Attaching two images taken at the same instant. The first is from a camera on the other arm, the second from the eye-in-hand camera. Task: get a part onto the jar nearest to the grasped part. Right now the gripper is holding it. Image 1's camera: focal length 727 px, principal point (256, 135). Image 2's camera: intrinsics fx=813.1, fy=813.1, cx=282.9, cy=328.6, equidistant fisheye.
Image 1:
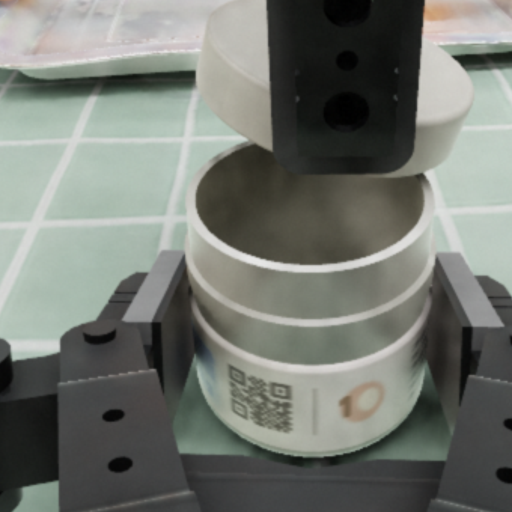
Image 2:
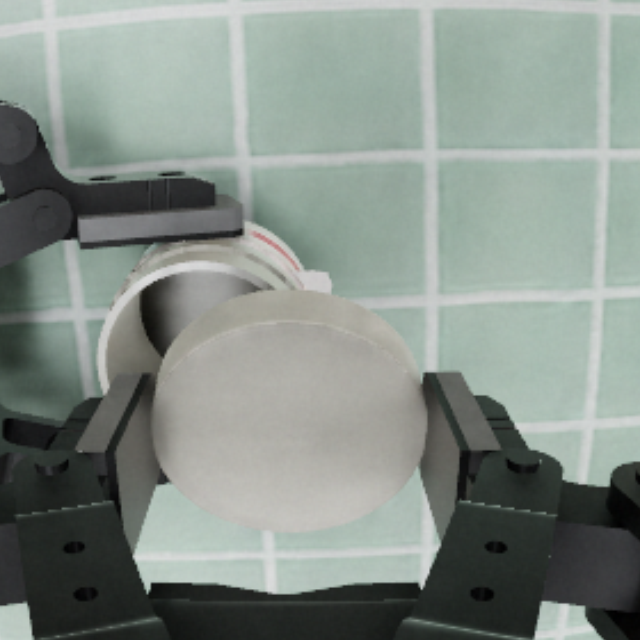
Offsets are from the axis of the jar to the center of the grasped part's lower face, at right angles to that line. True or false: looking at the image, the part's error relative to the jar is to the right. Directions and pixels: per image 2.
True
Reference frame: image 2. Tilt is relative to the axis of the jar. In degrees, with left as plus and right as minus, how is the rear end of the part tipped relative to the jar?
-2°
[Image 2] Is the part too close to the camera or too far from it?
Too far
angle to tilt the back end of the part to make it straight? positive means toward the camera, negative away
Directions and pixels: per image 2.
+15°
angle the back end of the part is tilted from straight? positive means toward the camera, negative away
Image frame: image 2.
-15°
